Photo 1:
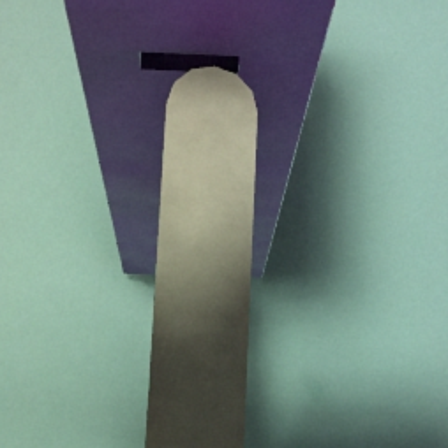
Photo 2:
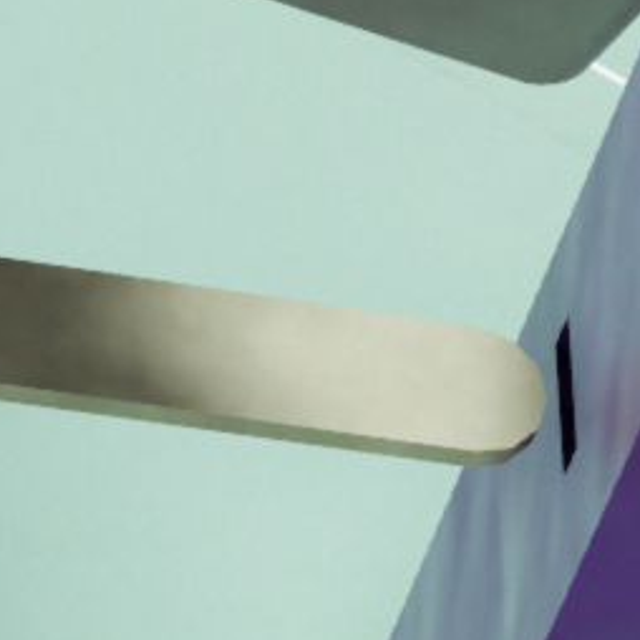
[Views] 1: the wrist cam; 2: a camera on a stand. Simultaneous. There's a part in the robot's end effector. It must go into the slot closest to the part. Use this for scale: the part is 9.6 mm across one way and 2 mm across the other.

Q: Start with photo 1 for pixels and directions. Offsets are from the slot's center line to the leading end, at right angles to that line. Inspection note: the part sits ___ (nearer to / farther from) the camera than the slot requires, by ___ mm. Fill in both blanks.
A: Nearer to, 2.0 mm

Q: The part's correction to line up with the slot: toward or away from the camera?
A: Away

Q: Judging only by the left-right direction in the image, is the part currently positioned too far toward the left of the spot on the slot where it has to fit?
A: No

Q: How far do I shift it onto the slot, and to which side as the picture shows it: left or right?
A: 2.6 mm to the left

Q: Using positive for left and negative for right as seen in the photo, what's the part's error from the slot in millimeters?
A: -2.6 mm

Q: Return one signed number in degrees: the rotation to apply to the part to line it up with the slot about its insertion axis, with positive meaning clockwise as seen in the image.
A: -5

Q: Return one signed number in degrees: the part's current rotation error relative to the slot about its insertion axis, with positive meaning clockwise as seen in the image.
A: 5
